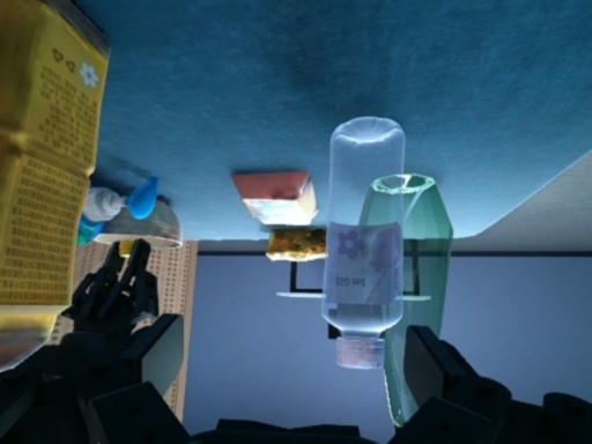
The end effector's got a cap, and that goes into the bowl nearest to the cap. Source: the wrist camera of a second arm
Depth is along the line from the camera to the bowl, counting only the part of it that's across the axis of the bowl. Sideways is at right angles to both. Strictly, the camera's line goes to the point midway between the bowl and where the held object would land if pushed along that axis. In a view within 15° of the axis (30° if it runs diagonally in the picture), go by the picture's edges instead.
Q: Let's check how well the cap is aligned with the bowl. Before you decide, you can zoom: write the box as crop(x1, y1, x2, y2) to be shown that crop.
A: crop(30, 160, 200, 330)
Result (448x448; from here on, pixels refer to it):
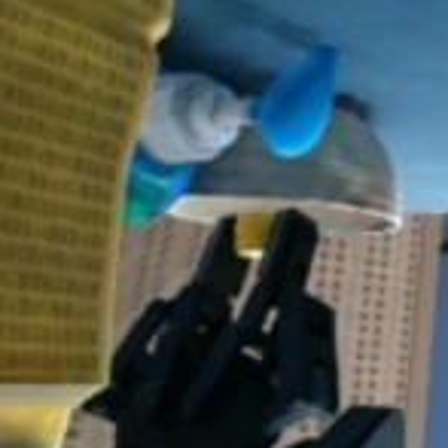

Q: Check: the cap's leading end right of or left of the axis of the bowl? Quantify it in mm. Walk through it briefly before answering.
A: Leading end at (271, 217), bowl at (282, 217)
Gap along the axis ≈ 1.4 mm
Pushed straight in, it lands at (272, 214)
Its miss has a component of 10.0 px left
Scale that way ≈ 2.14 px/mm
Offset = 10.0 / 2.14 = 4.7 mm
=> left, 4.7 mm

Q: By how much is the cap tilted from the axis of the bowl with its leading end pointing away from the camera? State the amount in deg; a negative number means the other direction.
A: 3
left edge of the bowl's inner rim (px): (157, 206)
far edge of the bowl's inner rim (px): (279, 231)
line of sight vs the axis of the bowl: 82°
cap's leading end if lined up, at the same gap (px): (281, 220)
